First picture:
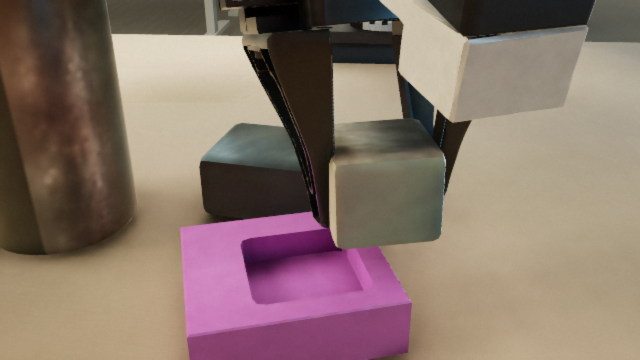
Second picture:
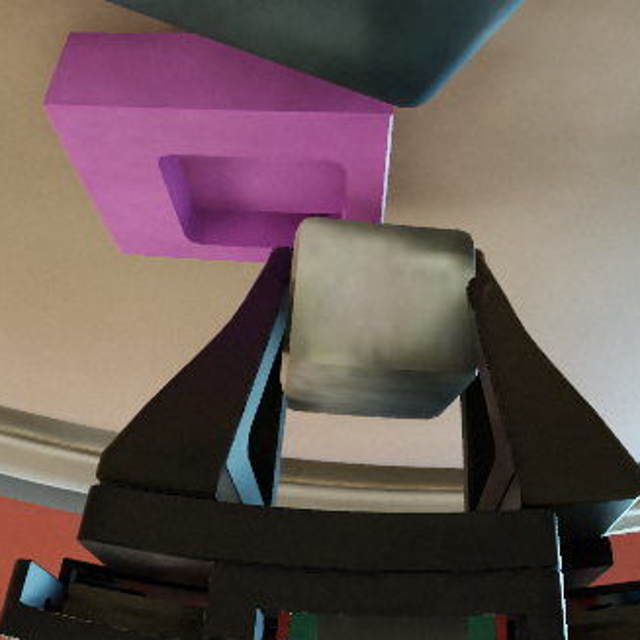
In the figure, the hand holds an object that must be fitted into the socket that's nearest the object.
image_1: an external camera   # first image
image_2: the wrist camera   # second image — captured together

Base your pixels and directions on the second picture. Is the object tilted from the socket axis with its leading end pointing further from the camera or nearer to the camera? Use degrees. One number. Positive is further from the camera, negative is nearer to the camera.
1

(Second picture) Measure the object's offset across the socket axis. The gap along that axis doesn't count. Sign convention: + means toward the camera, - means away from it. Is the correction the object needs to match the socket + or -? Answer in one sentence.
The correction is -.

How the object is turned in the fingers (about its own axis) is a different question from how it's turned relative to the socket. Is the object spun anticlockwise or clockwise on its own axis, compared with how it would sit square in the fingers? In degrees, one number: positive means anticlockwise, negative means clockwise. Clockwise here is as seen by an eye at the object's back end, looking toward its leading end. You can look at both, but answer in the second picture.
-8

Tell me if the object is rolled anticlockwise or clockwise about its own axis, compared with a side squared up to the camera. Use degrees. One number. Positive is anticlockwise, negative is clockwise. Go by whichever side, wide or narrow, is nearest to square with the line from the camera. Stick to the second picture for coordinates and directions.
-8

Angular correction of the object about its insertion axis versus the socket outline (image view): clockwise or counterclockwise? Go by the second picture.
counterclockwise

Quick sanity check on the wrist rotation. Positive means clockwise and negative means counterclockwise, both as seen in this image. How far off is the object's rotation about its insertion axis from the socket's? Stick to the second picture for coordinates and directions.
6°

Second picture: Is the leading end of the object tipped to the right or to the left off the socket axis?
right

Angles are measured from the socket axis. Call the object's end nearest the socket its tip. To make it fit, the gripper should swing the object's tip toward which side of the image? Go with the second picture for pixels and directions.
Left
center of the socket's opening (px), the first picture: [303, 262]
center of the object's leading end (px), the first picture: [378, 221]
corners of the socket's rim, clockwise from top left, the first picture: [239, 239], [344, 226], [376, 288], [253, 306]
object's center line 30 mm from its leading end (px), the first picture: [379, 150]
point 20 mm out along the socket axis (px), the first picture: [302, 217]
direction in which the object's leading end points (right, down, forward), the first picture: [0.03, 0.90, 0.44]
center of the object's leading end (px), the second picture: [376, 258]
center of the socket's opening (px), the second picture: [257, 207]
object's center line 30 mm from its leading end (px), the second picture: [372, 376]
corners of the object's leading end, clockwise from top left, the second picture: [301, 210], [473, 226], [435, 296], [292, 284]
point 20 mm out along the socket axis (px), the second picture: [249, 278]
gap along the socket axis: 14 mm
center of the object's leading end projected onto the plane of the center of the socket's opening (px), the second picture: [376, 209]
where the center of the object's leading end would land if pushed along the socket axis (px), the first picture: [377, 251]
